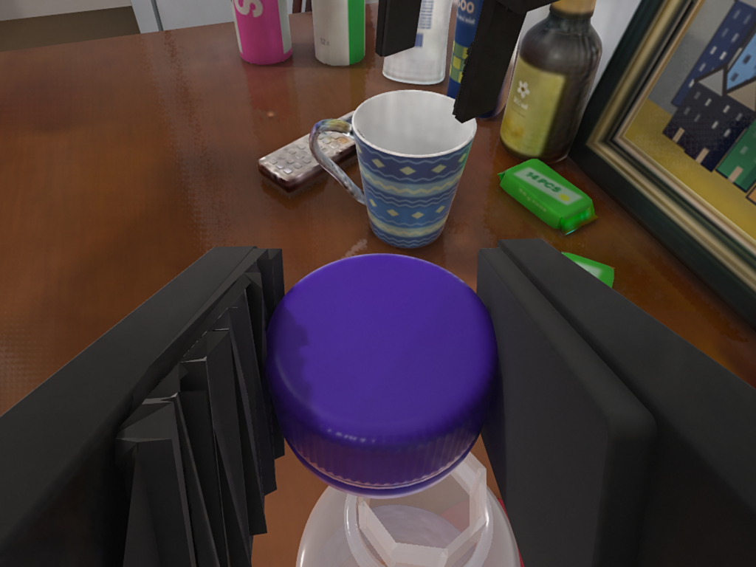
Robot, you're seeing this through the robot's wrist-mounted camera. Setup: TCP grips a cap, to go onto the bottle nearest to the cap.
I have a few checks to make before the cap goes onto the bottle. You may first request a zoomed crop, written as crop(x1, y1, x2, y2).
crop(250, 147, 670, 567)
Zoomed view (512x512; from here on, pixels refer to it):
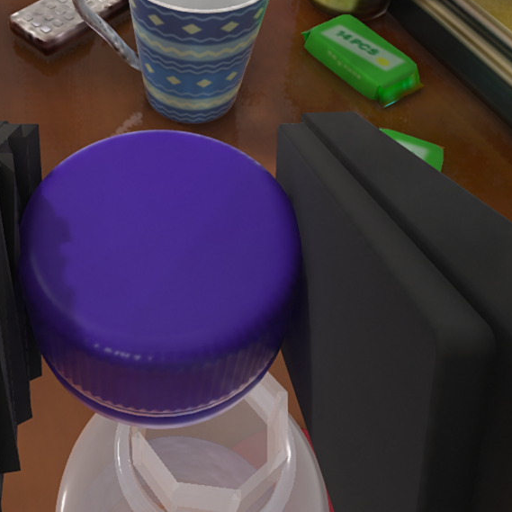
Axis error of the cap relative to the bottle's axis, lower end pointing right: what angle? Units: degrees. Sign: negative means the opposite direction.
1
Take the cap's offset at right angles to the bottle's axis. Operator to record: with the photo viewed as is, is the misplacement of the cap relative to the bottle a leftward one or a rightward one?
Leftward
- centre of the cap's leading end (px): (159, 306)
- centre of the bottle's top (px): (211, 413)
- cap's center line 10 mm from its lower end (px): (159, 259)
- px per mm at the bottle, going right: 6.6
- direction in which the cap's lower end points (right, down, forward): [0.00, 0.67, 0.75]
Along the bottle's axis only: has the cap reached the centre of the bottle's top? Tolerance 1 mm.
no
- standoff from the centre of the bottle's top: 28 mm
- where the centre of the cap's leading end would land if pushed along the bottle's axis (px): (156, 398)
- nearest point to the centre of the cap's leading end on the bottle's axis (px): (230, 323)
